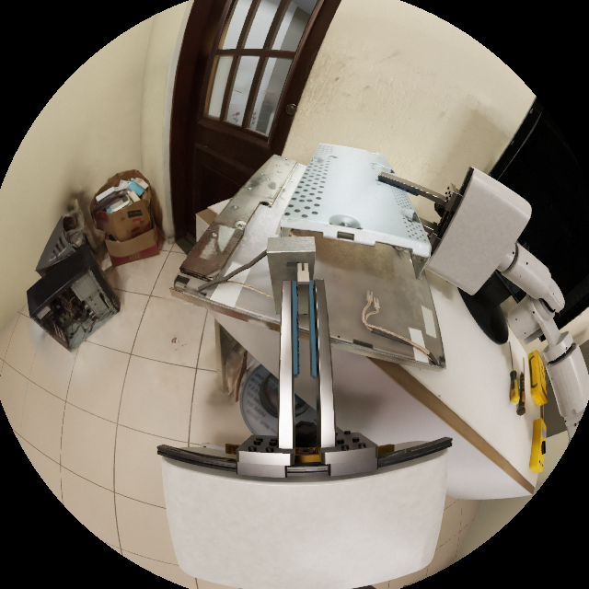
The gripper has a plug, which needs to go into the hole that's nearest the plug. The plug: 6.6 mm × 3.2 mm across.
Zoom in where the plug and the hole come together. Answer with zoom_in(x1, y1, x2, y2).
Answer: zoom_in(250, 220, 350, 320)
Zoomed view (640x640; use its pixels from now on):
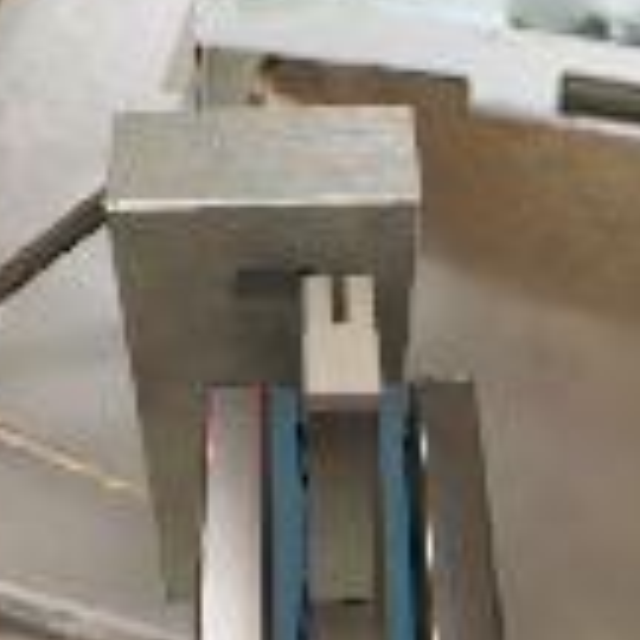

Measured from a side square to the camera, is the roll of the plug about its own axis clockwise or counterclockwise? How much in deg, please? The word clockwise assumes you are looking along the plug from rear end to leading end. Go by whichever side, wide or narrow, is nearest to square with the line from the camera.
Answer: Hard to tell from this view: somewhere between 12 deg clockwise and 17 deg counterclockwise. A closer look or another angle would help.

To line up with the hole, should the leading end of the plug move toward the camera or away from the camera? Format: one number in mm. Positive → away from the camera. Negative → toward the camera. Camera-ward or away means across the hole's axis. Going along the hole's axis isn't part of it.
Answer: 0.1

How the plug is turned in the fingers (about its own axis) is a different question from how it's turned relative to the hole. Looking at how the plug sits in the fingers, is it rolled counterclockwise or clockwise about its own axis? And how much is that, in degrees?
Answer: Hard to tell from this view: probably between 19 deg clockwise and 11 deg counterclockwise. I'd look again from closer, or from another side.

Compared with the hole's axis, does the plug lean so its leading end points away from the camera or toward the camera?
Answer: Toward

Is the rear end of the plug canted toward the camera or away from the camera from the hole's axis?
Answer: Away

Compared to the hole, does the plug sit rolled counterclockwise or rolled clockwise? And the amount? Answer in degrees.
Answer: Hard to tell from this view: somewhere between 7 deg clockwise and 22 deg counterclockwise. I'd look again from closer, or from another side.

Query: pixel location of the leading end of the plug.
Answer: (337, 284)

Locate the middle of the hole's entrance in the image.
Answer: (273, 282)

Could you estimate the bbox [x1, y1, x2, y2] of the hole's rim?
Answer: [232, 266, 314, 298]

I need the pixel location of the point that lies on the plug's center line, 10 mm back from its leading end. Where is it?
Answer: (342, 373)

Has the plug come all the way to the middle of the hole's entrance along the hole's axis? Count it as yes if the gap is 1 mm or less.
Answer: Yes

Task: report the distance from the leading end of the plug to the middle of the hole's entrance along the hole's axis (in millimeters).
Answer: 0.7 mm

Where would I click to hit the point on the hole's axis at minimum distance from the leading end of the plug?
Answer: (273, 287)

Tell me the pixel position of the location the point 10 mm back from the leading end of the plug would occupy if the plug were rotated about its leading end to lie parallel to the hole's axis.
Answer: (342, 366)

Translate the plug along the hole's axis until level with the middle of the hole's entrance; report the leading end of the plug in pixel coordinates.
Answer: (337, 279)
